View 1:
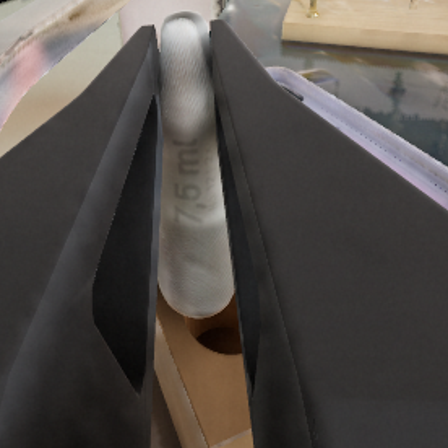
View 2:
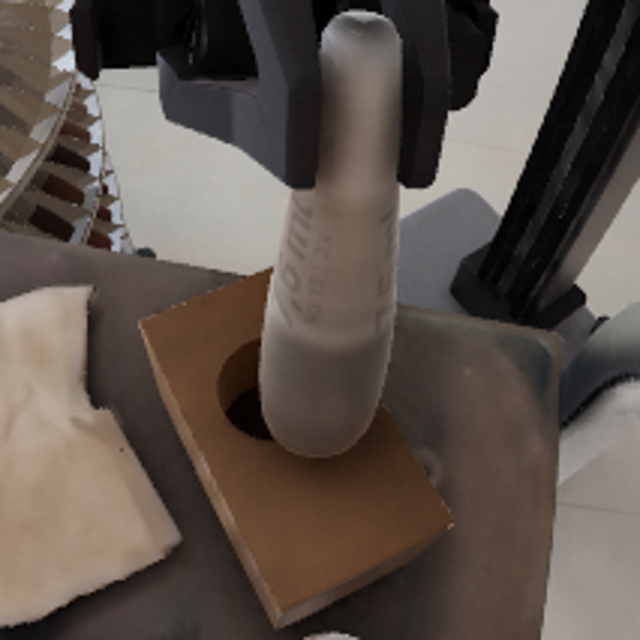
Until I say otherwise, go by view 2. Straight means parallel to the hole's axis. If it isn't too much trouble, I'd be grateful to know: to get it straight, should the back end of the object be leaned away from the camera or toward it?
Toward
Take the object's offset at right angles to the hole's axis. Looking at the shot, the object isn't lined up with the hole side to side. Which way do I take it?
Left
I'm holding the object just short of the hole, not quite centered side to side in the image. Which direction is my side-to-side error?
Rightward.
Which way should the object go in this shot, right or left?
It should go left.
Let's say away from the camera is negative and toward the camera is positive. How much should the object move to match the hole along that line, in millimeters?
-6 mm
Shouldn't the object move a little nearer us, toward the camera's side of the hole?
No
